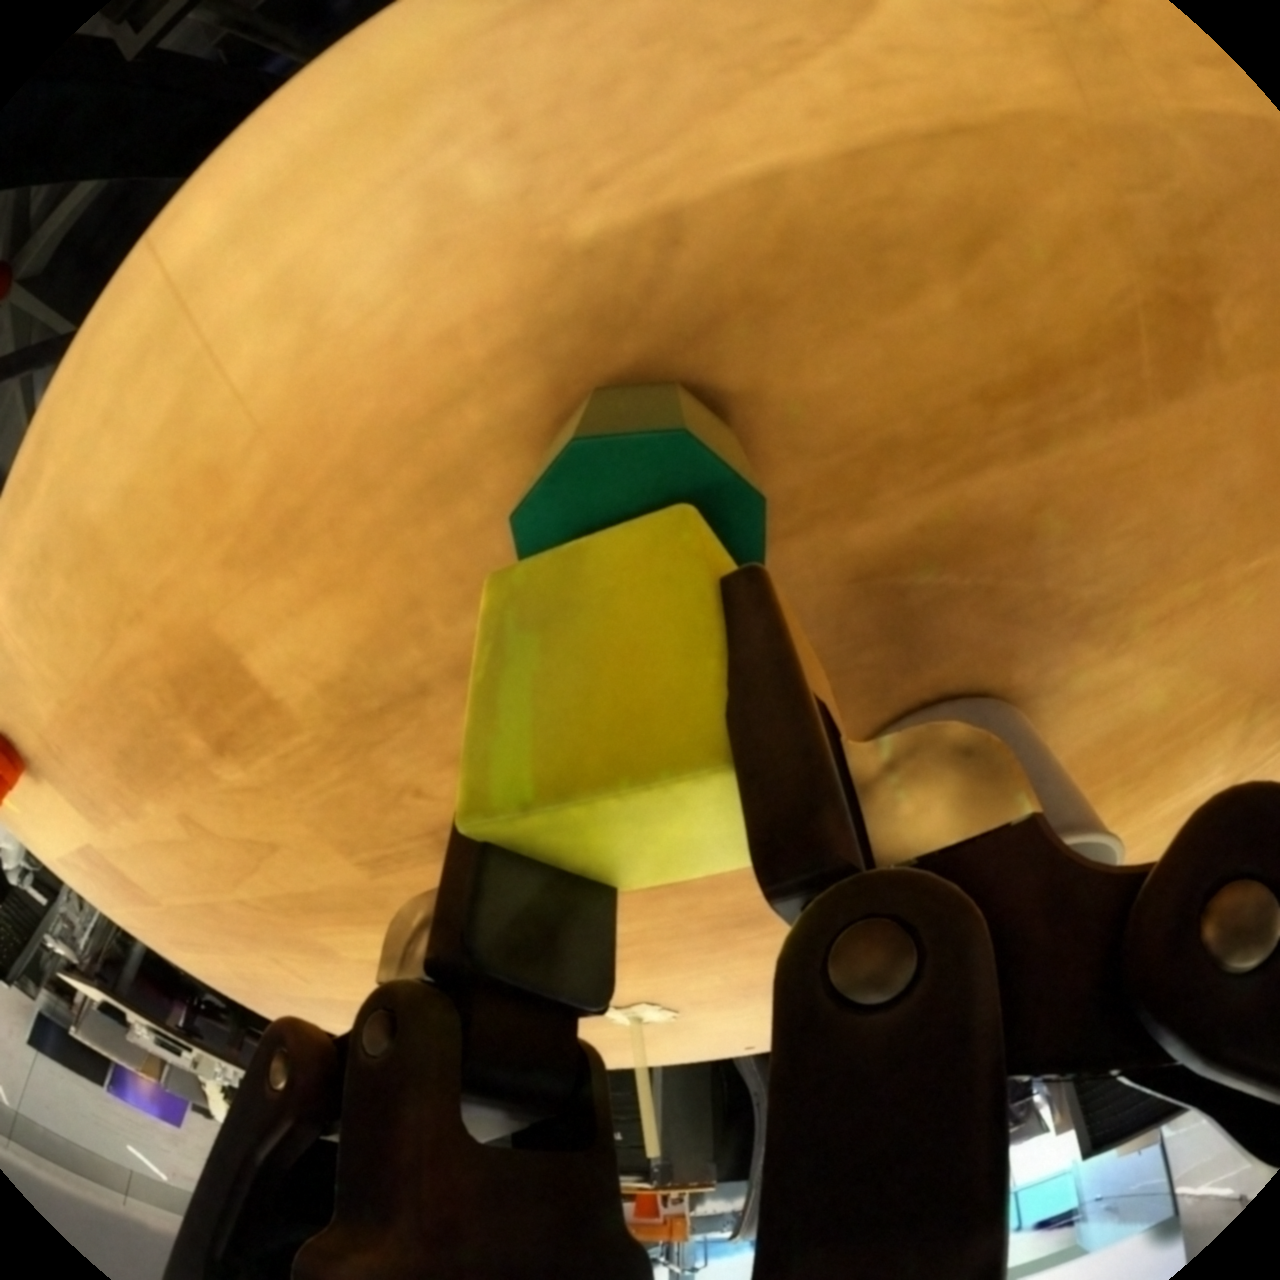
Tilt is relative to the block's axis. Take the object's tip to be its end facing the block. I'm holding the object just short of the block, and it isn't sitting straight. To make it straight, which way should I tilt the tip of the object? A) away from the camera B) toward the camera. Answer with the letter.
A

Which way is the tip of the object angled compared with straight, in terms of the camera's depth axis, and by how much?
Toward the camera, 13°

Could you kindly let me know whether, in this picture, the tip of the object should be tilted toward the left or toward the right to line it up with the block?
The tip should be tilted toward the right.

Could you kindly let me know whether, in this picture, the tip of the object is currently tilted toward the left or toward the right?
The tip is tilted toward the left.

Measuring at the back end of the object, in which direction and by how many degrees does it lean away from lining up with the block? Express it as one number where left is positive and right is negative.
-6°

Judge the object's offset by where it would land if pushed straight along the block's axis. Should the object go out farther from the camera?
No

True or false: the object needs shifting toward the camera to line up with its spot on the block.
True
